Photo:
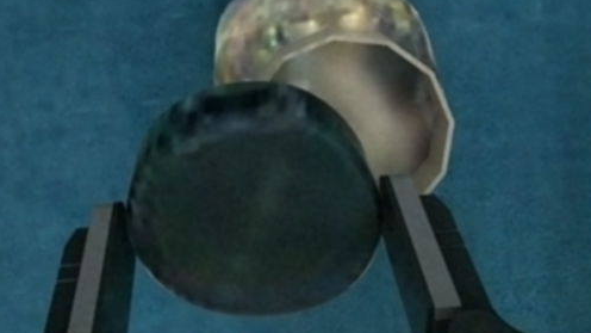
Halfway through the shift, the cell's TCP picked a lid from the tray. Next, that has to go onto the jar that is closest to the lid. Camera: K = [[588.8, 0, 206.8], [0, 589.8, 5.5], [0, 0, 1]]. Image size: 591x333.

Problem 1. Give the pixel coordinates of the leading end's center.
(252, 187)

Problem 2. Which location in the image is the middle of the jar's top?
(347, 137)

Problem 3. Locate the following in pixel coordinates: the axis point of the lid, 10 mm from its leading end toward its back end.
(255, 214)

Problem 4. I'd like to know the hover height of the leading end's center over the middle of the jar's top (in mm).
16

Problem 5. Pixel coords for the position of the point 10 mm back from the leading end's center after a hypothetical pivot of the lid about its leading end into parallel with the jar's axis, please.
(254, 205)

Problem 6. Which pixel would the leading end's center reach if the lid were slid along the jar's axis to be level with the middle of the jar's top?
(251, 163)

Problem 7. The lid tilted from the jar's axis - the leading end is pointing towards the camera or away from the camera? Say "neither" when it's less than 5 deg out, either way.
Towards

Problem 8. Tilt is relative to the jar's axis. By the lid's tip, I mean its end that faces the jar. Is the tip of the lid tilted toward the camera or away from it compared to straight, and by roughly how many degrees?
Toward the camera, 16°

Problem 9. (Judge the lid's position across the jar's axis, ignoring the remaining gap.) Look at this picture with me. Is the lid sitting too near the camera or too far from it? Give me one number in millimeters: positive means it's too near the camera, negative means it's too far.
-1 mm

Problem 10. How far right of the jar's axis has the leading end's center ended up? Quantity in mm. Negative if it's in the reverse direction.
-29

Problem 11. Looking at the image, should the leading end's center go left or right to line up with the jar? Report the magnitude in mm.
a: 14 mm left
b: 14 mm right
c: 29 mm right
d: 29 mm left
c
